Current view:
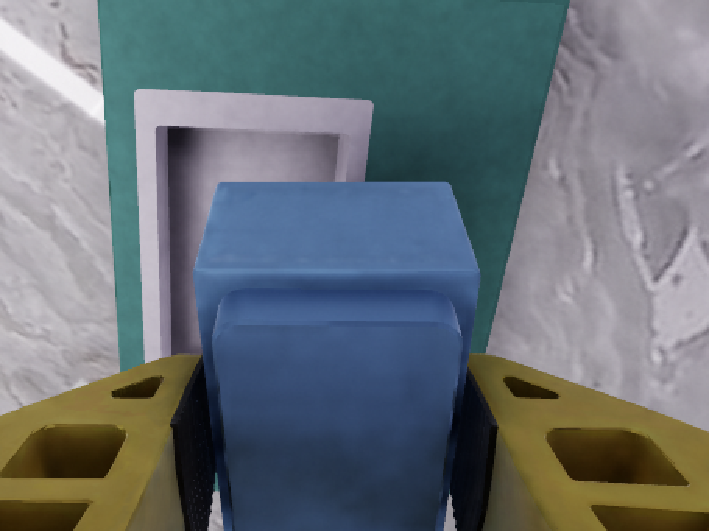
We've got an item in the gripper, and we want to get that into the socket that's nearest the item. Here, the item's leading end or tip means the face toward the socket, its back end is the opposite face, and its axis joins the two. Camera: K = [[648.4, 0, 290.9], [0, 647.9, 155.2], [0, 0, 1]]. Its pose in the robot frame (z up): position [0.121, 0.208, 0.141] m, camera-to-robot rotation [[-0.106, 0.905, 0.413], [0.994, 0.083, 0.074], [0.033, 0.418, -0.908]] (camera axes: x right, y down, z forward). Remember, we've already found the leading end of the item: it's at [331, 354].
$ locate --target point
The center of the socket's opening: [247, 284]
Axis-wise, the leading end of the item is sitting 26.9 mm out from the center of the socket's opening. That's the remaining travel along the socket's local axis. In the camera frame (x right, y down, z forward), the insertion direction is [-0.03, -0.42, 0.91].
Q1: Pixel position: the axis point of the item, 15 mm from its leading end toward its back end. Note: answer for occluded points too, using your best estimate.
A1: [332, 435]
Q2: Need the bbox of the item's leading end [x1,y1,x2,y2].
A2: [215, 181, 451, 484]
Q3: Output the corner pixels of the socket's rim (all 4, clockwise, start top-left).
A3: [155, 125], [350, 134], [320, 411], [162, 407]
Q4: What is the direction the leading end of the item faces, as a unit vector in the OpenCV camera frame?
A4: [0.04, -0.48, 0.88]
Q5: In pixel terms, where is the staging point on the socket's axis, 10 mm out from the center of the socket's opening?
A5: [245, 316]
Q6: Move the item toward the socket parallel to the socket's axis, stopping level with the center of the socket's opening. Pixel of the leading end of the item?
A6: [318, 258]
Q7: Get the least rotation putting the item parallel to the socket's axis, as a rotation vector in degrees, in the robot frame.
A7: [-4, -4, 0]
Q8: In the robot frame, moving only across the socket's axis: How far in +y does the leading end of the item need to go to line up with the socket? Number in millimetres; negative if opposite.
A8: -13
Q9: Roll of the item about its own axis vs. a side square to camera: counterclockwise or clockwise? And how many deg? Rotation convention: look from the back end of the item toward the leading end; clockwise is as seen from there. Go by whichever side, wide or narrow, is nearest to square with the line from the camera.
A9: 1 degree clockwise
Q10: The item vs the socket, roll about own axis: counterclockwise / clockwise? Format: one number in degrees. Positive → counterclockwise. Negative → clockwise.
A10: +5
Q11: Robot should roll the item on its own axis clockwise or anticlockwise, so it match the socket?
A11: clockwise
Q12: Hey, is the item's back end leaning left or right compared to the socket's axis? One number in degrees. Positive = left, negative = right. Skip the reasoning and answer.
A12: +4
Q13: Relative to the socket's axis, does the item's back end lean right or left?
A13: left
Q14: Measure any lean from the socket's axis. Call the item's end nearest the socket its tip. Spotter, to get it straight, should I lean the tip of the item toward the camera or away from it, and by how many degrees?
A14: Away from the camera, 4°
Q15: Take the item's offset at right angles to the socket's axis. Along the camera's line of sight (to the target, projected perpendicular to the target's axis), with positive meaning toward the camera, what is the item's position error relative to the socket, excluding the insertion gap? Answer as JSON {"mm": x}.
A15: {"mm": 5}
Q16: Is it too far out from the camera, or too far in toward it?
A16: Too far in toward the camera, 5 mm.
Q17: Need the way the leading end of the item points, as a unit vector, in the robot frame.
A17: [-0.07, 0.06, -1.00]
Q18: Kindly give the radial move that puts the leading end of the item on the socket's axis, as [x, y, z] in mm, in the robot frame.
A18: [7.3, -13.5, 0.0]
